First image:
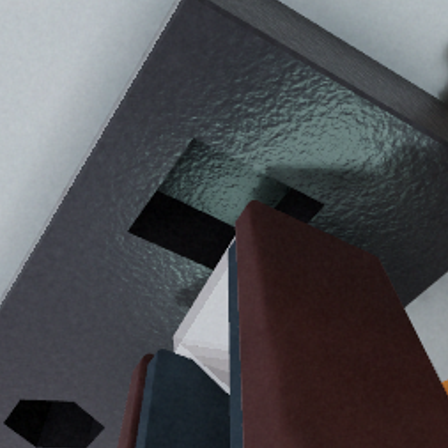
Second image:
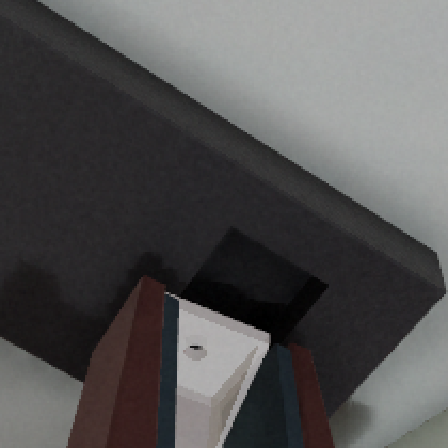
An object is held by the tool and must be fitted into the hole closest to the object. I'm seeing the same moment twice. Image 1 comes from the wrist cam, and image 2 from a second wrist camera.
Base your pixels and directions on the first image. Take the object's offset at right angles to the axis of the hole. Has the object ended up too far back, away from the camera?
Yes
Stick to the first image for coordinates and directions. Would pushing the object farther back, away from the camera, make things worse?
Yes
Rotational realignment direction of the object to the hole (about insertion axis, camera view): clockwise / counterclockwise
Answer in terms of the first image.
clockwise
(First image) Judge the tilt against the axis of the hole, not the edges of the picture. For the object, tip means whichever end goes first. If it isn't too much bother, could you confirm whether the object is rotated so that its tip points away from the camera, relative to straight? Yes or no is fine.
Yes
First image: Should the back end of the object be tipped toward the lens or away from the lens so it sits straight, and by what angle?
Away from the lens, 3°
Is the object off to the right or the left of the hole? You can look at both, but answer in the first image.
It's off to the right.
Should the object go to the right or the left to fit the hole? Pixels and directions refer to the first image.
It should go to the left.
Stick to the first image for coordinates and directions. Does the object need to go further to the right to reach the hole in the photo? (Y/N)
N
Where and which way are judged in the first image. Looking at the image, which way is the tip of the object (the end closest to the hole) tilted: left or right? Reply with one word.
left
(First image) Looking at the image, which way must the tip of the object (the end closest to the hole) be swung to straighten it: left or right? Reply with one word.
right
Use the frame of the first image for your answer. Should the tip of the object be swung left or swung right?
It should be swung right.
